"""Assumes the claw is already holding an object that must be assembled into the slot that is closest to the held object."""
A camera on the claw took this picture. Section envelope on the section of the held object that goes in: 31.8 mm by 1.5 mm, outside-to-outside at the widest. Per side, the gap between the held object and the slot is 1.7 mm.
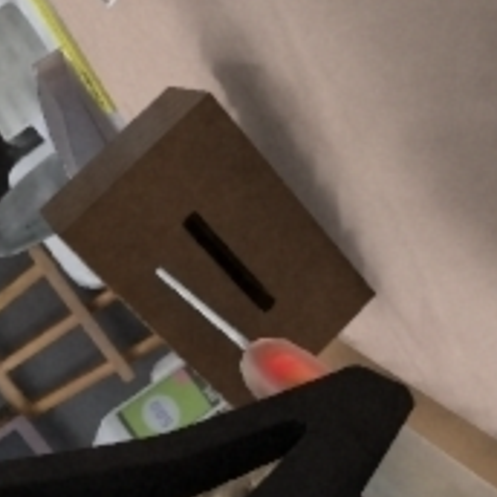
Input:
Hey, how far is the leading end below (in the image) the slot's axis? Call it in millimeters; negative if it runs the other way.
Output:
9.0

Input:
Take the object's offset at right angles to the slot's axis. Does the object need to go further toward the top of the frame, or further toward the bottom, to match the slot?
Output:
Further toward the top

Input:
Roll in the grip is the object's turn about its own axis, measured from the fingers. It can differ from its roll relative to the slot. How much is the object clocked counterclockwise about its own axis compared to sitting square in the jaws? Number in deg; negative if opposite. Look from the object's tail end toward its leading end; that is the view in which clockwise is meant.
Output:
17

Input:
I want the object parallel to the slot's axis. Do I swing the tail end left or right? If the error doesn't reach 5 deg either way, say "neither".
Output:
neither

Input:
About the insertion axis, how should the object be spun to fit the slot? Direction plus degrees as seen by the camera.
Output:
CW 6°

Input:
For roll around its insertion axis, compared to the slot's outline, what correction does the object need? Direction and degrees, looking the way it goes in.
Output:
Clockwise 6°

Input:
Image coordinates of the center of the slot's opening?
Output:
x=230, y=264

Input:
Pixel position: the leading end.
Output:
x=198, y=302

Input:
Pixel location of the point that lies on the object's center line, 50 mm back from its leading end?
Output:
x=279, y=372

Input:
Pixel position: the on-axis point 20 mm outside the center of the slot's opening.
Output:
x=261, y=284

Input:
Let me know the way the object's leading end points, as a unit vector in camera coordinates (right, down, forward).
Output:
[-0.37, -0.16, 0.91]

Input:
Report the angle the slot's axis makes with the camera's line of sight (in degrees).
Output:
26 deg

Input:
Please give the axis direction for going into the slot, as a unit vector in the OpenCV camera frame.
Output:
[-0.38, -0.16, 0.91]

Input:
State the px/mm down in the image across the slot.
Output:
3.8

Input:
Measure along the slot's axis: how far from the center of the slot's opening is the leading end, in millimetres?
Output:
0.8 mm

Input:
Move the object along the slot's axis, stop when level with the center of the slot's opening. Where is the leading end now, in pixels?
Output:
x=197, y=301

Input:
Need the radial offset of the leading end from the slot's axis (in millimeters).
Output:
12.9 mm
